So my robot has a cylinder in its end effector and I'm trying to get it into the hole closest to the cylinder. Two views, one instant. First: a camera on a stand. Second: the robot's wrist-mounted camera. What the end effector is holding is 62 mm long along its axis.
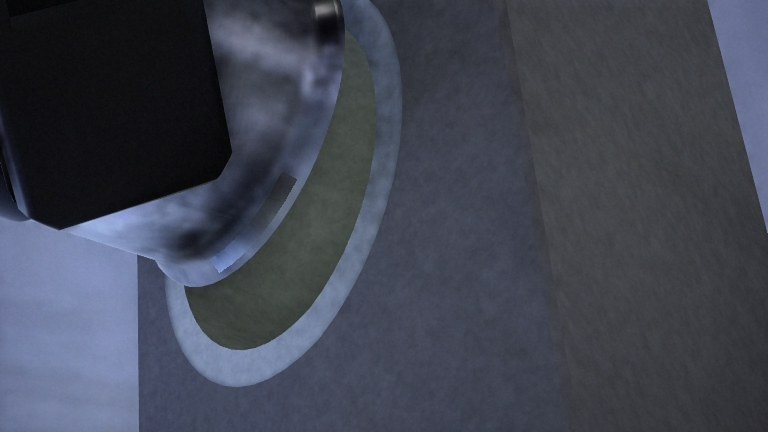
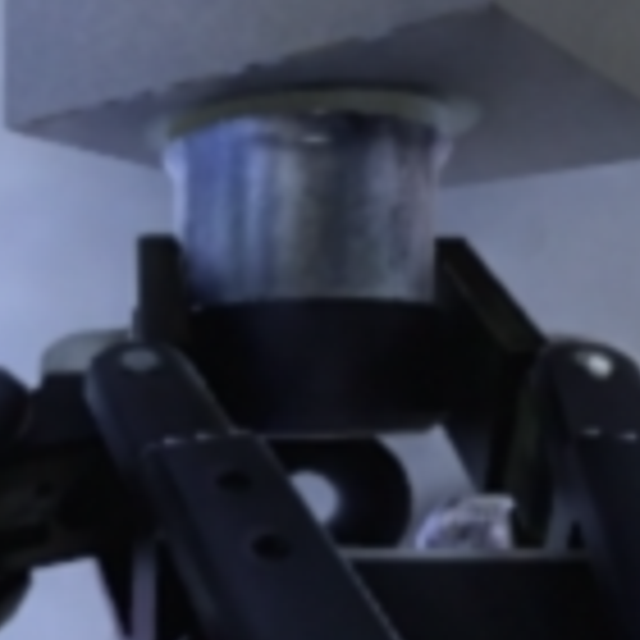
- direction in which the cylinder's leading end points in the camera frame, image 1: [0.79, 0.27, 0.56]
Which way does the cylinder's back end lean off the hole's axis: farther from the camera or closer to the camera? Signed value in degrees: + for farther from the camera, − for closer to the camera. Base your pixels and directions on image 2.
-4
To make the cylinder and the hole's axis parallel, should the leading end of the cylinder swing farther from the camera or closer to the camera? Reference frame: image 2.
closer
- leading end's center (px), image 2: x=303, y=154
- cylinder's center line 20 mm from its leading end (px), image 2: x=305, y=285
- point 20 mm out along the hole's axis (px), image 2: x=309, y=255
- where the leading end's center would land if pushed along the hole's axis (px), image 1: x=278, y=135
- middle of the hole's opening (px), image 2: x=304, y=129
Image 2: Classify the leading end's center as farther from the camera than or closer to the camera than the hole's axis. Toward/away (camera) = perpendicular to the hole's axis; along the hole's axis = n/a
closer
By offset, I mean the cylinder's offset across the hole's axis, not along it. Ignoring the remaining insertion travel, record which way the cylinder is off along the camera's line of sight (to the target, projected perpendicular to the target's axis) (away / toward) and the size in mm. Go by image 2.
Toward, 6.1 mm
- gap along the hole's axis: 5.4 mm
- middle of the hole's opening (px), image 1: x=268, y=182
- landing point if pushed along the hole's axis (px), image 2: x=302, y=119
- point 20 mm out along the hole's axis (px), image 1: x=124, y=144
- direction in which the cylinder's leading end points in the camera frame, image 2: [0.03, -0.97, 0.24]
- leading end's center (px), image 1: x=242, y=124
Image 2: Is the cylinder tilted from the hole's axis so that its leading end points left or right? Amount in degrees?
1° right
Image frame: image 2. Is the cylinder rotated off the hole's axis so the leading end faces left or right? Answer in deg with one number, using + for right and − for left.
+1
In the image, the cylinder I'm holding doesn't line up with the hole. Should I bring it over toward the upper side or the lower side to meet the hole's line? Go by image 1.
lower
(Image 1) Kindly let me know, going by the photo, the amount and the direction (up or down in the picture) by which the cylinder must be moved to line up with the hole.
Down, 6.0 mm
